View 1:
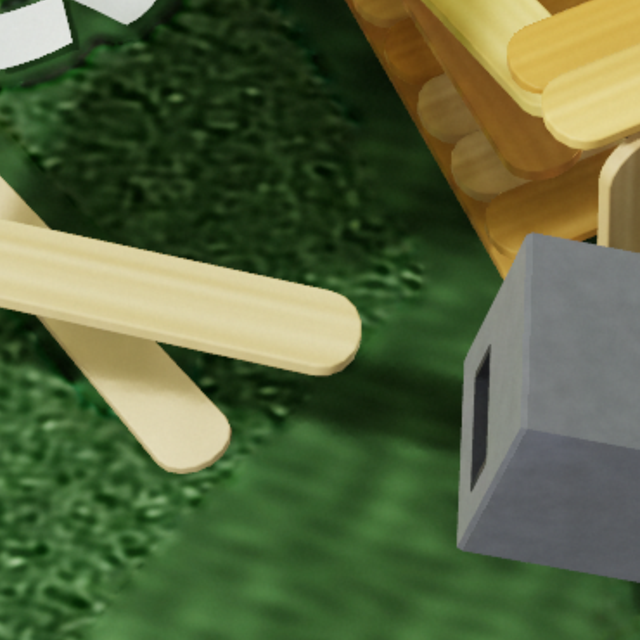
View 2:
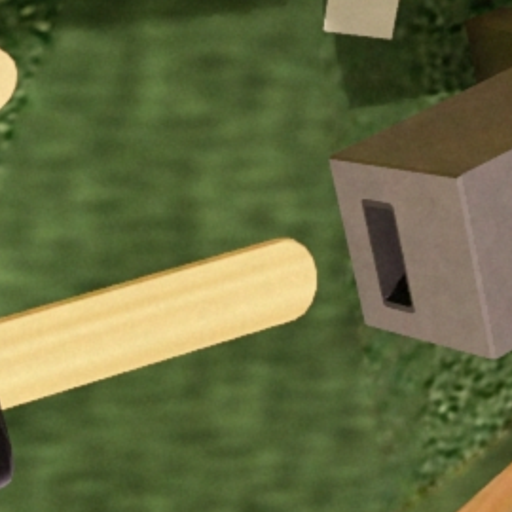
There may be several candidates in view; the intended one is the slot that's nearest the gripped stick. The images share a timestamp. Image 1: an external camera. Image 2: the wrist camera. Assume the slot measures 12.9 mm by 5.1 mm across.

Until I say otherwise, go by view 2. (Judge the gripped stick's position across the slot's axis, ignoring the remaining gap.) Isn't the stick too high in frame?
Yes
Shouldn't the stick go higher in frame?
No
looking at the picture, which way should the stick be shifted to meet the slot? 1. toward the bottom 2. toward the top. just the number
1
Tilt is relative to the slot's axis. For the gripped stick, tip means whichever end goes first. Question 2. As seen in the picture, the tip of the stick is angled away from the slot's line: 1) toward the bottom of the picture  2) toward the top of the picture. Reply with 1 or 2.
1
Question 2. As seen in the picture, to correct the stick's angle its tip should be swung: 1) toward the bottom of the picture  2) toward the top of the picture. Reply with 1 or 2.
2
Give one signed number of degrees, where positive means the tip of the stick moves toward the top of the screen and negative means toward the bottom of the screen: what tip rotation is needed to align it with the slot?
10
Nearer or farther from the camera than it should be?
nearer
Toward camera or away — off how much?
4.5 mm toward the camera.
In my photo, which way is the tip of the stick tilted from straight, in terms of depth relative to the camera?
Toward the camera
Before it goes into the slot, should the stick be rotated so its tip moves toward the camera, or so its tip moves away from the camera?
It should be rotated so its tip moves away from the camera.
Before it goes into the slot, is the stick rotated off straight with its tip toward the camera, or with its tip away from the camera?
It's rotated with its tip toward the camera.
